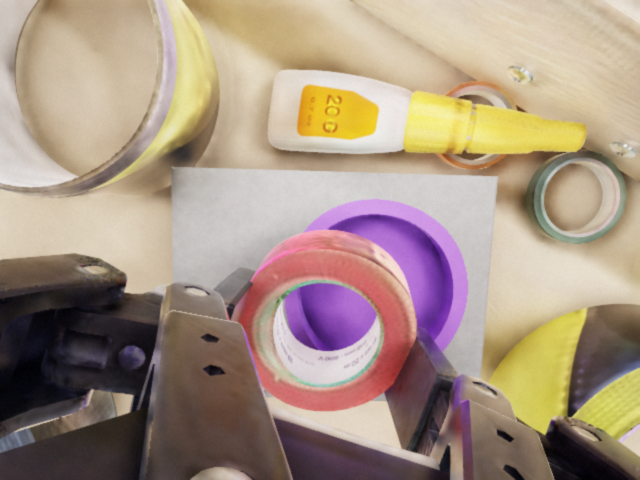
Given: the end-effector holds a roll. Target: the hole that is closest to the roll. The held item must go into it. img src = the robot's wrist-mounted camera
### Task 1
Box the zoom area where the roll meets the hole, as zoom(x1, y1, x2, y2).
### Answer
zoom(170, 90, 560, 480)
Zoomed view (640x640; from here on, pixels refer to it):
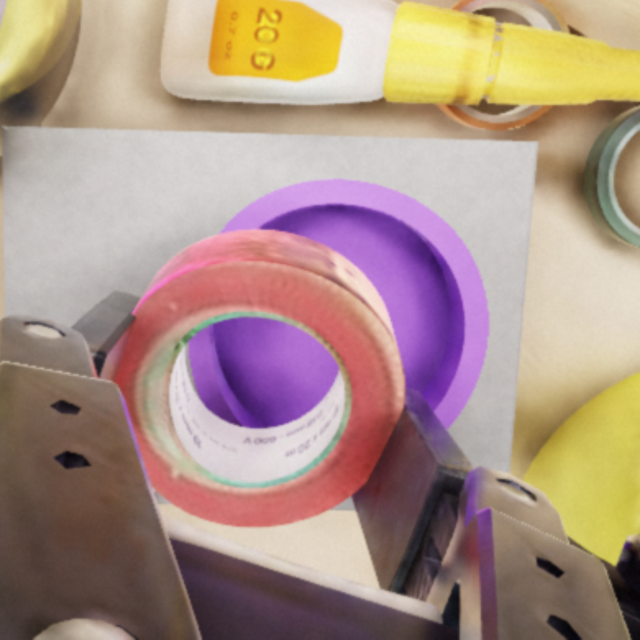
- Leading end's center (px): (259, 357)
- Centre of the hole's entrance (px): (333, 336)
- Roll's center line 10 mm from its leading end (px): (256, 383)
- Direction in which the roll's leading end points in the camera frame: [0.08, -0.32, 0.94]
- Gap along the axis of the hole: 14 mm
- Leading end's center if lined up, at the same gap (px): (341, 356)
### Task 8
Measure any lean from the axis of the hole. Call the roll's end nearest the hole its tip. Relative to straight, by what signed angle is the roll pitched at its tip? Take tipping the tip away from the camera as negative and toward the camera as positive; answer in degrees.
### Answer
+10°
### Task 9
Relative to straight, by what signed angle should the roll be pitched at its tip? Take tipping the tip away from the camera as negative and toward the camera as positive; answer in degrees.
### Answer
-10°
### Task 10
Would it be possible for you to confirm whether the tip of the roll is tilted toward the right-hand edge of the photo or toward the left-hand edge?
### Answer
It is tilted toward the right-hand edge.
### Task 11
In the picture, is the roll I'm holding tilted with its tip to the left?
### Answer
No
